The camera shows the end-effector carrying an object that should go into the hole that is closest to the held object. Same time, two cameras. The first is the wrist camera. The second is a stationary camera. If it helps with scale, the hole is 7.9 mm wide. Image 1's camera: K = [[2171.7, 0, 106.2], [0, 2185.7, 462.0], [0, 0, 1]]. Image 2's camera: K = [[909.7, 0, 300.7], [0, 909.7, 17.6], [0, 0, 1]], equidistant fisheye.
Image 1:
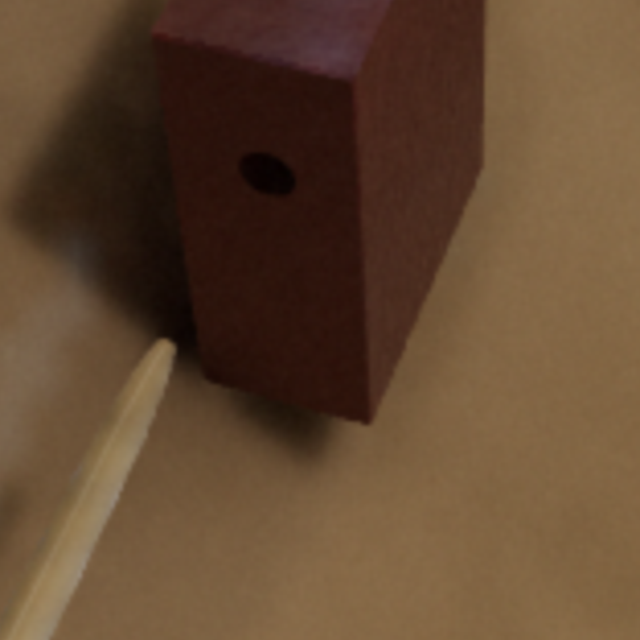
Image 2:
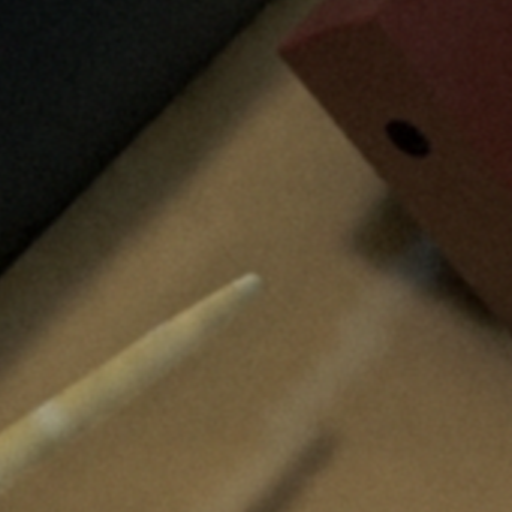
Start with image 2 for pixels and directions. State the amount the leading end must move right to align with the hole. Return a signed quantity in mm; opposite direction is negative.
+3.9
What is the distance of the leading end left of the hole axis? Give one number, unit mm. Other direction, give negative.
+3.9
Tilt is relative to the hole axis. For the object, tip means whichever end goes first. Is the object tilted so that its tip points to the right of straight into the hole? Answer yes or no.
yes
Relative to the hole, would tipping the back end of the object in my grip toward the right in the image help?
Yes
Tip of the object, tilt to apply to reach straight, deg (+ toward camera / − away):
12°
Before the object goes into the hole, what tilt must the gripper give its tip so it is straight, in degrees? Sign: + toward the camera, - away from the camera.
+12°
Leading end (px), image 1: (167, 344)
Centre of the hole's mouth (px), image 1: (267, 174)
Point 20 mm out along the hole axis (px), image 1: (209, 289)
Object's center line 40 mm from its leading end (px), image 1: (55, 565)
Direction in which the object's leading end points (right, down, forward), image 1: [0.32, -0.63, 0.70]
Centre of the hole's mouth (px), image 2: (407, 139)
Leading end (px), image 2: (257, 279)
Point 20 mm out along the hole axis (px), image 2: (331, 235)
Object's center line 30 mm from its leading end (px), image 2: (81, 406)
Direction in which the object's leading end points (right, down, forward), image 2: [0.67, -0.37, 0.64]
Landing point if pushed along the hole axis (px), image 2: (390, 118)
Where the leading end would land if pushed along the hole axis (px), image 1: (263, 152)
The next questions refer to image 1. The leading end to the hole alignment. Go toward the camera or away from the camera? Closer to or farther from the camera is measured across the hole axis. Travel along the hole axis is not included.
Away
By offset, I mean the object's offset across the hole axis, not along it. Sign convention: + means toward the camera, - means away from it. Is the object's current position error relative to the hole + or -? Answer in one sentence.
The error is +.
